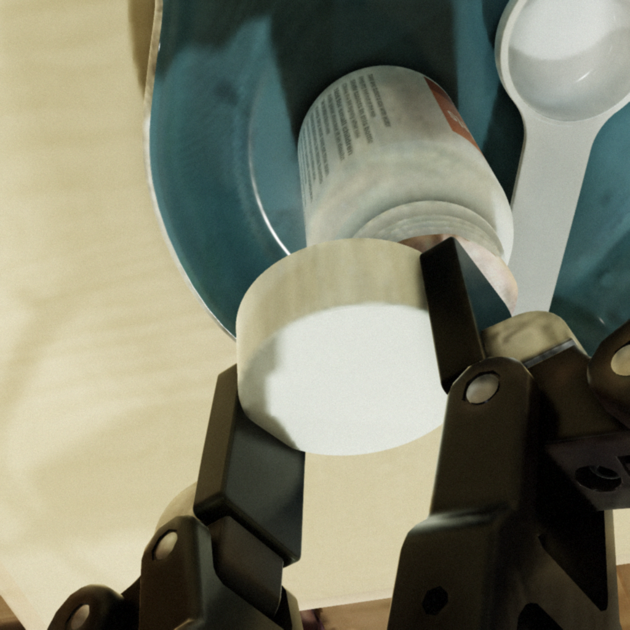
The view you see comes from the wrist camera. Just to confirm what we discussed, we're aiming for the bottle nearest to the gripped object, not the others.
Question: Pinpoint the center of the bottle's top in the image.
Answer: [430, 306]
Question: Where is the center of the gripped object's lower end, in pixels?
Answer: [347, 323]
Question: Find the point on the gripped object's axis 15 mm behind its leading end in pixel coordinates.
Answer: [357, 381]
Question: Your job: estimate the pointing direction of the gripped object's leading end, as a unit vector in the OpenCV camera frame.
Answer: [-0.09, -0.71, 0.70]
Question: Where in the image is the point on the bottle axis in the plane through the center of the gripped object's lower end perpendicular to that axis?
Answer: [440, 339]
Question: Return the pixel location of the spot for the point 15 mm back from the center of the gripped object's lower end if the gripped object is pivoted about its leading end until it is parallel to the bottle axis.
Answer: [355, 373]
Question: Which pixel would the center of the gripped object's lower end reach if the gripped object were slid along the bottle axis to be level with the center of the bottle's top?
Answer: [342, 290]
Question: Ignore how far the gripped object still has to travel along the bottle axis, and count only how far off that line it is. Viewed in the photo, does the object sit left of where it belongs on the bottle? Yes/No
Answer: Yes
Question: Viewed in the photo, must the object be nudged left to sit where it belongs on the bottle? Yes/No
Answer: No
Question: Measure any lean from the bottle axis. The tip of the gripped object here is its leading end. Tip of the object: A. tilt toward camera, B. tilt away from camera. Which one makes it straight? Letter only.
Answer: B
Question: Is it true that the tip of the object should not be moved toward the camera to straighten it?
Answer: Yes
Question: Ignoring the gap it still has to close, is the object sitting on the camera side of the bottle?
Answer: Yes
